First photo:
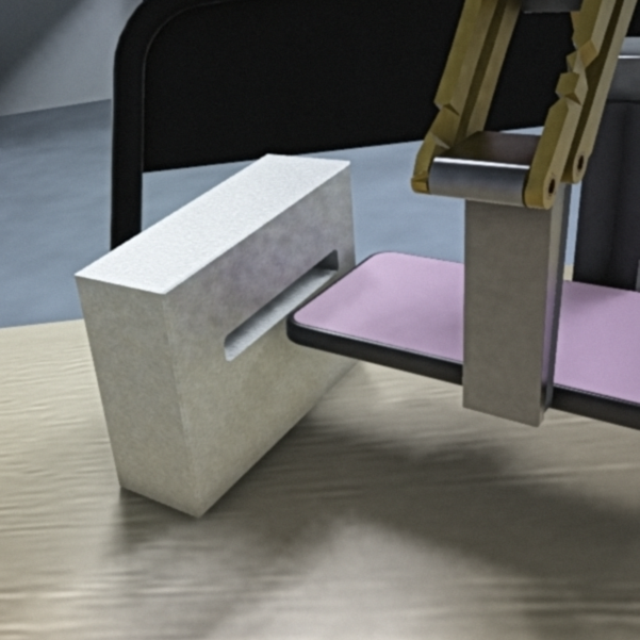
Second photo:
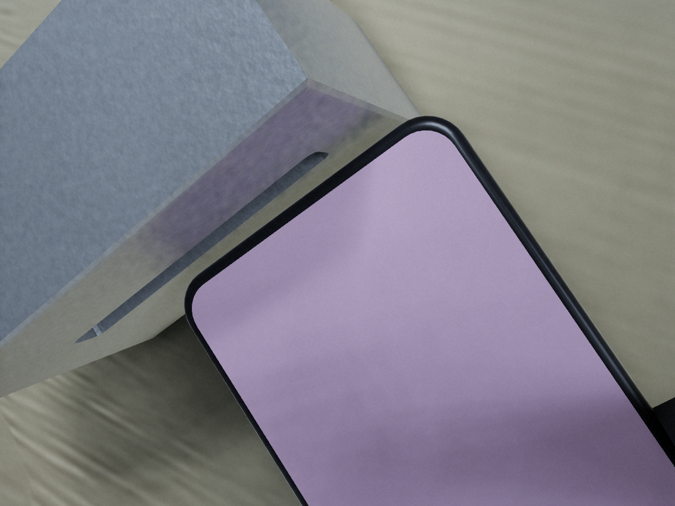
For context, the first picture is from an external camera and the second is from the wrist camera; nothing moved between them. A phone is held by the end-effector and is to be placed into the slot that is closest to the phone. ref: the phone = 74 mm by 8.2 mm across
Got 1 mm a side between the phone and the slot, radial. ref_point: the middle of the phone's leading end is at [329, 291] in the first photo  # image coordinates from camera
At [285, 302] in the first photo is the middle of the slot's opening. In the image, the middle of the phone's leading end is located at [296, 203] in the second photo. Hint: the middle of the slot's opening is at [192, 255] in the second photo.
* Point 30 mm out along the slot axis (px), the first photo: [362, 317]
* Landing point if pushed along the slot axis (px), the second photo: [288, 190]
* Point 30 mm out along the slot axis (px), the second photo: [265, 370]

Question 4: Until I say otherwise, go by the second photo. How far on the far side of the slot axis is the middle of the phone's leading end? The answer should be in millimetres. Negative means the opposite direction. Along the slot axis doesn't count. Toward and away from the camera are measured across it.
-4.6

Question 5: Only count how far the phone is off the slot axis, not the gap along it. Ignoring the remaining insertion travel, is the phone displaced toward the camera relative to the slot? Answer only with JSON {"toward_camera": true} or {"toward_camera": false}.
{"toward_camera": true}
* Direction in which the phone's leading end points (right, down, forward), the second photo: [-0.54, -0.83, 0.08]
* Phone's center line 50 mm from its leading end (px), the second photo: [425, 399]
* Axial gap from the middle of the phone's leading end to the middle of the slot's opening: 3.5 mm

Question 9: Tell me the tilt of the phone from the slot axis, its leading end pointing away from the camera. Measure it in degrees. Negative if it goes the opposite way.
-1

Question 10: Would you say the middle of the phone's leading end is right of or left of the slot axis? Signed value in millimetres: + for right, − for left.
25.2

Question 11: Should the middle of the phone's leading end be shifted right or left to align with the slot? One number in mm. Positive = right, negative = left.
-25.2
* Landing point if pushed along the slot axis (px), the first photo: [321, 290]
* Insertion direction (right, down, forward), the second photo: [-0.55, -0.83, 0.10]

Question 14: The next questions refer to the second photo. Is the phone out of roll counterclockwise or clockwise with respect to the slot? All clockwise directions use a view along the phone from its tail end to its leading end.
Clockwise
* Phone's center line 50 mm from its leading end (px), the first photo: [460, 318]

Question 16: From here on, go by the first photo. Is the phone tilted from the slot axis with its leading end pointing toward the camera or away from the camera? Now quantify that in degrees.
0°
